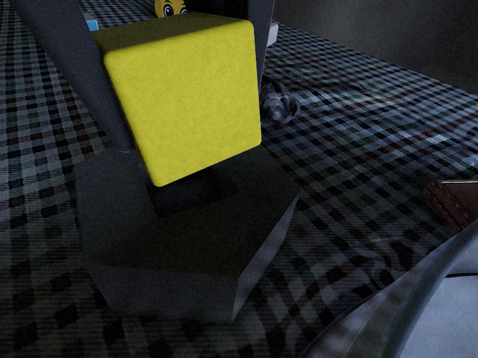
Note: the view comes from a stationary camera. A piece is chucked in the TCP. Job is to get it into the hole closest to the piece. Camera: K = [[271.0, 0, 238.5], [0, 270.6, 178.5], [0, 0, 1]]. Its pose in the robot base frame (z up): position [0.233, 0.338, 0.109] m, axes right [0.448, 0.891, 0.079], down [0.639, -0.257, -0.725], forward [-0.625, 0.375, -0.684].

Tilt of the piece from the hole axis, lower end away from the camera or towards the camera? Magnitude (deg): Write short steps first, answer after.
Lower end at (191,142)
20 mm back along its center line: (171,62)
If it were straight, that would be at (186,64)
The difference has a component of 3.7 px away from the camera
At about 1.82 px/mm, that's 3.7 / 1.82 = 2.0 mm
Its rear end leans asin(2.0 / 20) = 6° that way, so its lower end points towards the camera
Final answer: Towards, 6°
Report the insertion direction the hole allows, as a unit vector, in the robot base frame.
[0.00, 0.00, -1.00]
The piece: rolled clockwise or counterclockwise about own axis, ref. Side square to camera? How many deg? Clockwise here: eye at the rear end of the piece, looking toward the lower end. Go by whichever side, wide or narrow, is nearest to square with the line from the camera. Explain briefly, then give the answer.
Across its lower end, its midline runs from (139,162) to (235,125)
Square to the camera, that would run from (137,154) to (241,131)
So it's rolled about 16° counterclockwise
Final answer: Counterclockwise, 16°
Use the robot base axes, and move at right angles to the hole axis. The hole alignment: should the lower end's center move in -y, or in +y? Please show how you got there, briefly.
Move right ≈ -1.8 mm, along [0.29, 0.96, 0.00]
Move away from the camera ≈ 18.5 mm, along [-0.96, 0.29, 0.00]
y: -1.8 × 0.96 + 18.5 × 0.29 = 3.6 mm
Final answer: +y
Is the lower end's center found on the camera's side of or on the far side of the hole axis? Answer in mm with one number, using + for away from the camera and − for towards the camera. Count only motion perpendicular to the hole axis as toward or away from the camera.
-18.5
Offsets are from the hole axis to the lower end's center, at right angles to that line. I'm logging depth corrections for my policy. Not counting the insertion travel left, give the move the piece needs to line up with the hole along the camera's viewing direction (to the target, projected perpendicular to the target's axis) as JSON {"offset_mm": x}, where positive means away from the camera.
{"offset_mm": 18.5}
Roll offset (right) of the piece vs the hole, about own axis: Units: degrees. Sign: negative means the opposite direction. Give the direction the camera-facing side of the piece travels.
5
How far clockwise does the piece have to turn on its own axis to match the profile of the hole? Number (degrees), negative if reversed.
5
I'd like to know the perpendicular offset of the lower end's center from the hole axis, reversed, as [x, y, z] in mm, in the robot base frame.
[-18.2, 3.6, 0.0]
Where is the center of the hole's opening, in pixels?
(187,177)
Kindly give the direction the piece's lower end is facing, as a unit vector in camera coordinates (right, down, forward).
[0.10, 0.77, 0.63]
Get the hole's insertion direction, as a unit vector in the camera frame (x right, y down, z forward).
[-0.08, 0.72, 0.68]
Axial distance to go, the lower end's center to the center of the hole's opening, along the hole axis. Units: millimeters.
29.6 mm
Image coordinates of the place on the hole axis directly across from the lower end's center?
(182,107)
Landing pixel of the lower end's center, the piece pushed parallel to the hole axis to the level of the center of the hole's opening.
(194,214)
